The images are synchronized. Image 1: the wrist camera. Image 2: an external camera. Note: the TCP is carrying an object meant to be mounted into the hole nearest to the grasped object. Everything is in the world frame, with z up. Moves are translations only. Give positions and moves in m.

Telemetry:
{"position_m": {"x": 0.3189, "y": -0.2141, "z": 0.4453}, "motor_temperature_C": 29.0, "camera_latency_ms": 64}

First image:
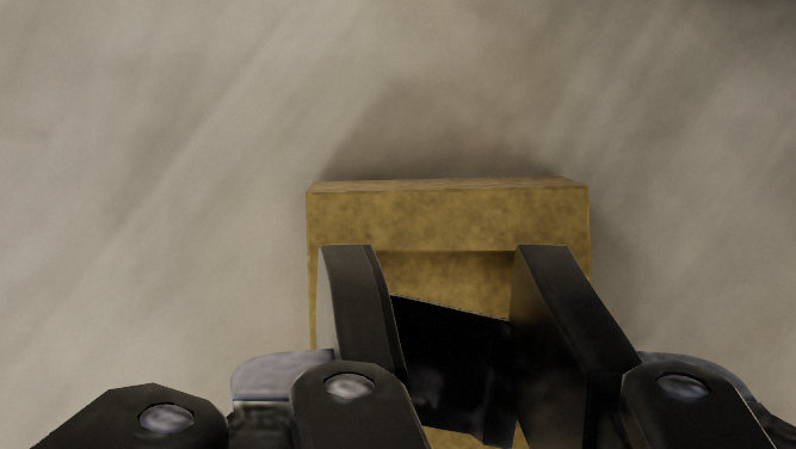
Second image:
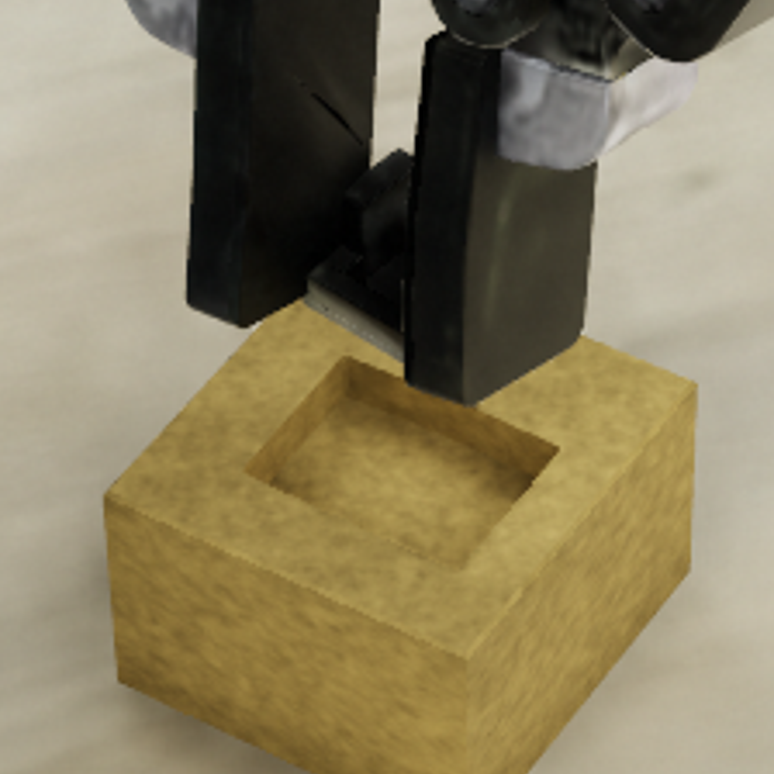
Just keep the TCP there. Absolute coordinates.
{"x": 0.3189, "y": -0.2141, "z": 0.4453}
